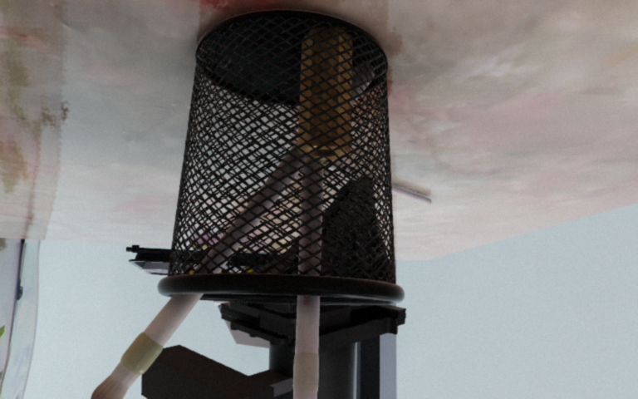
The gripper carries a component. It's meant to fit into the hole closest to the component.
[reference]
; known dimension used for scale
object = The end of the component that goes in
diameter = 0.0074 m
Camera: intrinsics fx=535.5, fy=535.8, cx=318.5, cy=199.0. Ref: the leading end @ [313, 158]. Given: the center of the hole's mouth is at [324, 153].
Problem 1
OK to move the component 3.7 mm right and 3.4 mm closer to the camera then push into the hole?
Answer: No. Tilt the component's tail end 12 degrees farther from the camera, pivoting on its leading end. Then make that move, and slide it straight in.
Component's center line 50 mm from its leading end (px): [308, 296]
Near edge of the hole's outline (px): [324, 149]
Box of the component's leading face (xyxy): [304, 153, 321, 162]
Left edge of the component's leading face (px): [304, 157]
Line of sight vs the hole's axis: 72 degrees
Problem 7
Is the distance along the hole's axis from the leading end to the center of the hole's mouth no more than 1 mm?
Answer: Yes
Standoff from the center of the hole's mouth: 0.8 mm
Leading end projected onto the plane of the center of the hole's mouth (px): [313, 155]
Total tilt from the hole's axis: 12 degrees
